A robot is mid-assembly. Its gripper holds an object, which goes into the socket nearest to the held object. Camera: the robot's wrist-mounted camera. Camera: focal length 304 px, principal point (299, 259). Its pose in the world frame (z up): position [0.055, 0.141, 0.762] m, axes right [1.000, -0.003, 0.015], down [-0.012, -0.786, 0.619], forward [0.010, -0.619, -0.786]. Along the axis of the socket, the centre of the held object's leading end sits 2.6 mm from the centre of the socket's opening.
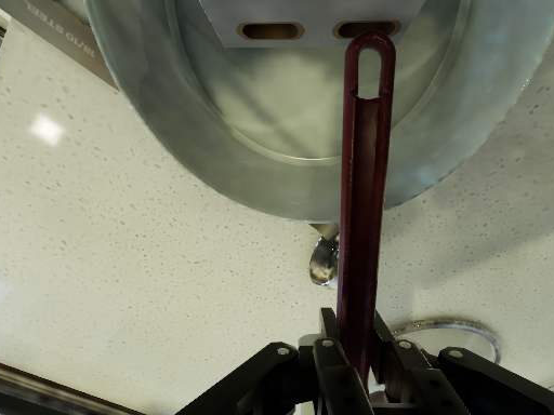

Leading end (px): (371, 31)
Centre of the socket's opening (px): (366, 30)
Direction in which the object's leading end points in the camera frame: [0.01, -0.97, -0.23]
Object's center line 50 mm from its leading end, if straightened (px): (366, 164)
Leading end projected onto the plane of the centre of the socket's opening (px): (371, 23)
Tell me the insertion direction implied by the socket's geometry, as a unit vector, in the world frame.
[0.00, 0.90, -0.44]
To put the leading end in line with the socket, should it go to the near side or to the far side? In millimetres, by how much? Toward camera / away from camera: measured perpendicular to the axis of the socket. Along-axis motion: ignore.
Far side, 4.4 mm
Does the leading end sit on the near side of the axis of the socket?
Yes
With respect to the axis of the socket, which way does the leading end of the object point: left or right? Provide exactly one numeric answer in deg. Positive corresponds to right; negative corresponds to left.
1
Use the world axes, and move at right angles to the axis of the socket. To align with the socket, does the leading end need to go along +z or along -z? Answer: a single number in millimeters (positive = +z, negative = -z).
-4.3
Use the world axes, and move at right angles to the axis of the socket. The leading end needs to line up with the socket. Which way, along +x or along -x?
-x
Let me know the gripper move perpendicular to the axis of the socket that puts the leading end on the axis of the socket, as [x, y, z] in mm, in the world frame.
[-1.1, -2.1, -4.3]
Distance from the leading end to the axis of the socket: 4.9 mm
